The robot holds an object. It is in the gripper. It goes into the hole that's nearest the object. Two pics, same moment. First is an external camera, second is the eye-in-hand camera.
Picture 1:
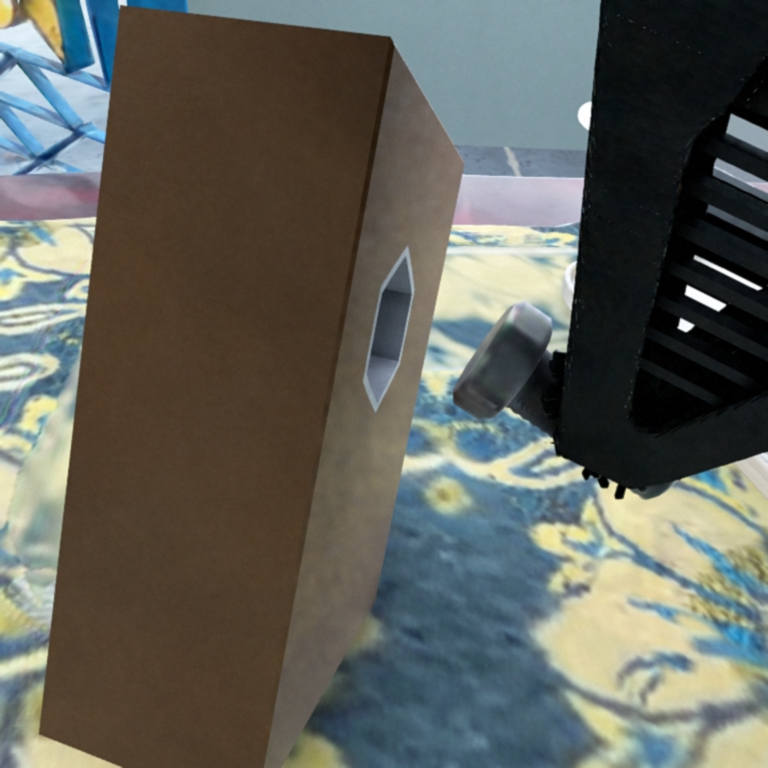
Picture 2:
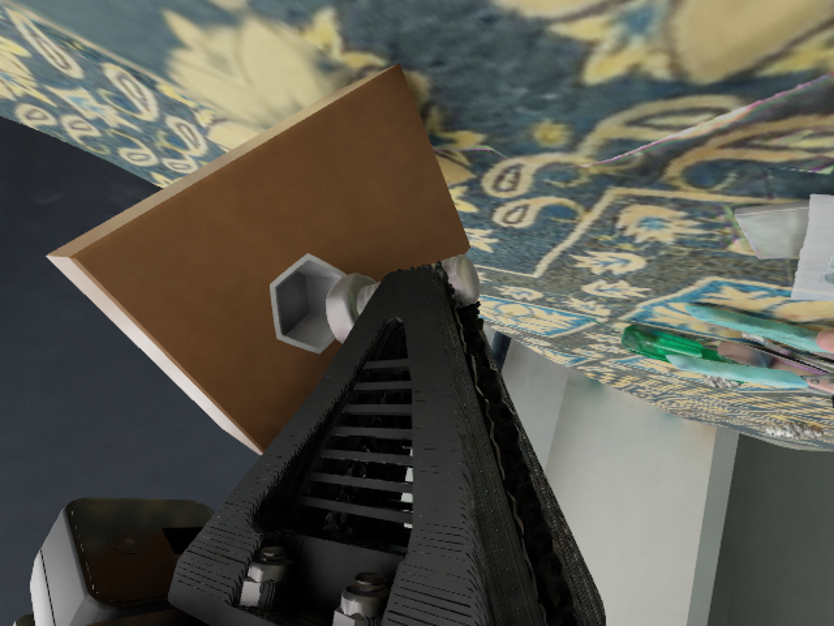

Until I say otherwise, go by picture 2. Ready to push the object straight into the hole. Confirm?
Not yet. Tilt the object's rear end 21° down in the image and 11° towards the camera, pivoting on its leading end. Then guide it straight in.
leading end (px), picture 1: (481, 348)
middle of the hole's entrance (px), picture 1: (391, 330)
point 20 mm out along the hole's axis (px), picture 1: (499, 354)
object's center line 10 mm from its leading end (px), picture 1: (529, 380)
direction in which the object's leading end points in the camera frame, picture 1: [-0.83, -0.56, 0.02]
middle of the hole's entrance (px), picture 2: (314, 304)
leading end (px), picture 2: (348, 315)
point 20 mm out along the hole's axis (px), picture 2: (354, 311)
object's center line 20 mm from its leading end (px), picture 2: (407, 297)
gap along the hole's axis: 16.8 mm
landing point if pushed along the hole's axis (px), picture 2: (315, 309)
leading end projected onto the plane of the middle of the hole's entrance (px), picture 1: (389, 328)
